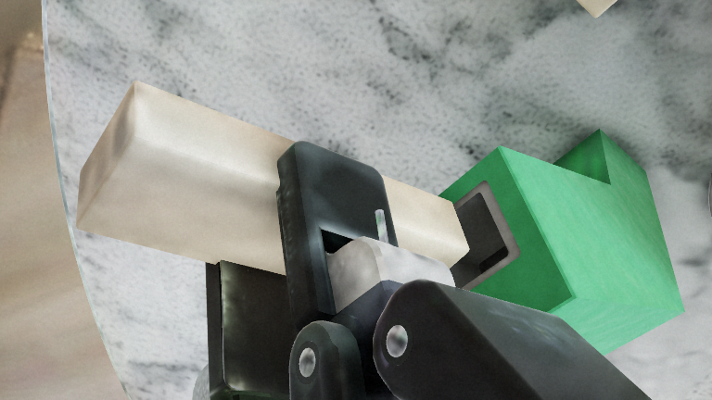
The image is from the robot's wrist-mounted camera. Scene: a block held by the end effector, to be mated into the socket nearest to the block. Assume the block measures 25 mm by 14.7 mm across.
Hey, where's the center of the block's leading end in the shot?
(426, 257)
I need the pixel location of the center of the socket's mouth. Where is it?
(452, 253)
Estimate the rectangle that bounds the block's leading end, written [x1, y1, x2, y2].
[386, 200, 472, 313]
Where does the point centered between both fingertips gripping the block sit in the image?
(288, 201)
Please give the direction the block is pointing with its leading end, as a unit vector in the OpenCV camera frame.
[0.79, 0.28, 0.54]
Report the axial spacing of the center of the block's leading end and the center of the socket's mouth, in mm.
8.0 mm
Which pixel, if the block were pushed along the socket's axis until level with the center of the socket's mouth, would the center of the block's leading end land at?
(448, 261)
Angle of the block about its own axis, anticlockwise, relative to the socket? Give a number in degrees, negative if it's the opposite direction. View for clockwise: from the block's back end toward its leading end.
4
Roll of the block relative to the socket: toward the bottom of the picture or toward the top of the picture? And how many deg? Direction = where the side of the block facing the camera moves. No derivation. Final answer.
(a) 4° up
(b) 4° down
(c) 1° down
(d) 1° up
a
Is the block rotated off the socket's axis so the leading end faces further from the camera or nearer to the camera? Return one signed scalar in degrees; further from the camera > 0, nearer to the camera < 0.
-9
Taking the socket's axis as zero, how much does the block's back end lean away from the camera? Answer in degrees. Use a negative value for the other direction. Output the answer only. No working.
9
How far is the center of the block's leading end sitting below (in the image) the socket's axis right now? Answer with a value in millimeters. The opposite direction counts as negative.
2.0
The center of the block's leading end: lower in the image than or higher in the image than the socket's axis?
lower
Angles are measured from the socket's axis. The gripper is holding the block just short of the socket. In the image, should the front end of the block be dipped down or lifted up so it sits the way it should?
up
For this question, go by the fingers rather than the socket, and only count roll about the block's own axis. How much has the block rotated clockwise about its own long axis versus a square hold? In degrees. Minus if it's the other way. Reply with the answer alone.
-5
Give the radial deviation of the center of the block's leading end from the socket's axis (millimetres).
2.1 mm
